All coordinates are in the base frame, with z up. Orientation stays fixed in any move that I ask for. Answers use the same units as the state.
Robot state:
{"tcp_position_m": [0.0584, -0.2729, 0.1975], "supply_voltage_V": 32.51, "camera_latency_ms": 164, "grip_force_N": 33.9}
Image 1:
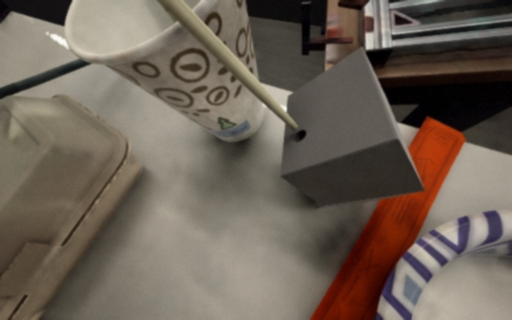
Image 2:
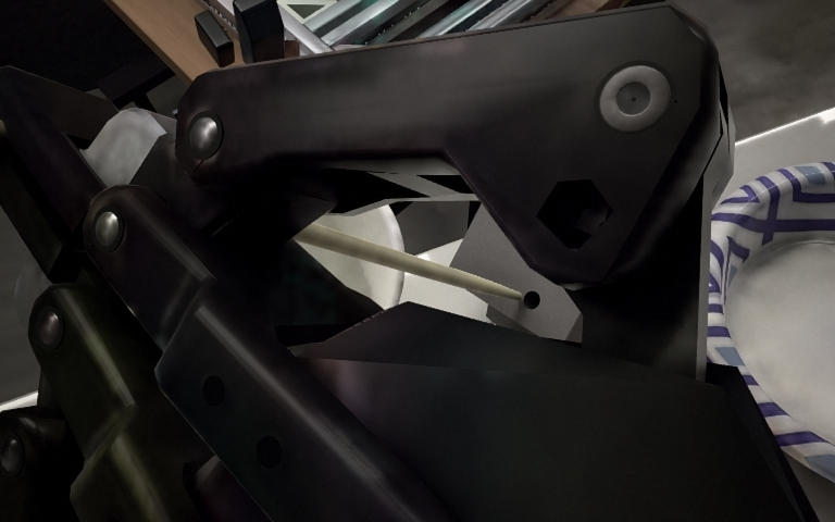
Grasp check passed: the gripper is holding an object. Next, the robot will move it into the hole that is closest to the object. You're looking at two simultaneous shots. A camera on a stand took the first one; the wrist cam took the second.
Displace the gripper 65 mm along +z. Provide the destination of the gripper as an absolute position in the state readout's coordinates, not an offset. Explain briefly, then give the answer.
Now at [0.0584, -0.2729, 0.1975]
Move by [0.0000, 0.0000, 0.0650]
x: 0.0584 + 0.0000 = 0.0584
y: -0.2729 + 0.0000 = -0.2729
z: 0.1975 + 0.0650 = 0.2625
So: [0.0584, -0.2729, 0.2625]
